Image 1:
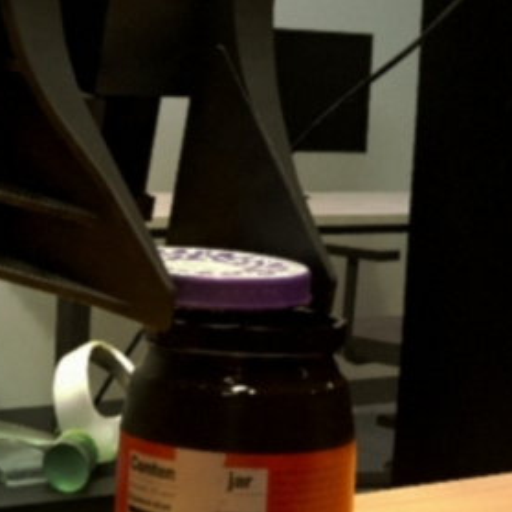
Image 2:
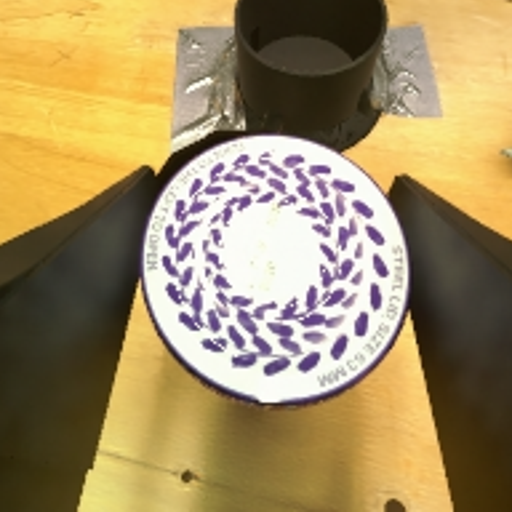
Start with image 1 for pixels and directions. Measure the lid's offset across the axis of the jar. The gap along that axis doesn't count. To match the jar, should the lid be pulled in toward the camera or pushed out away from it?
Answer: Pulled in
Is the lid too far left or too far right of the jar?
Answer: left
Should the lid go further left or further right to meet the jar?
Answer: right
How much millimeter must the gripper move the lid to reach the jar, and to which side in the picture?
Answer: 13.9 mm to the right
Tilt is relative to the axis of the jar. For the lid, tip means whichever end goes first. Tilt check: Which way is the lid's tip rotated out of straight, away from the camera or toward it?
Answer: The tip is rotated 2° away from the camera.
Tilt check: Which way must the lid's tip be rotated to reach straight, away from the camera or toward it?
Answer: The tip must be rotated 2° toward the camera.
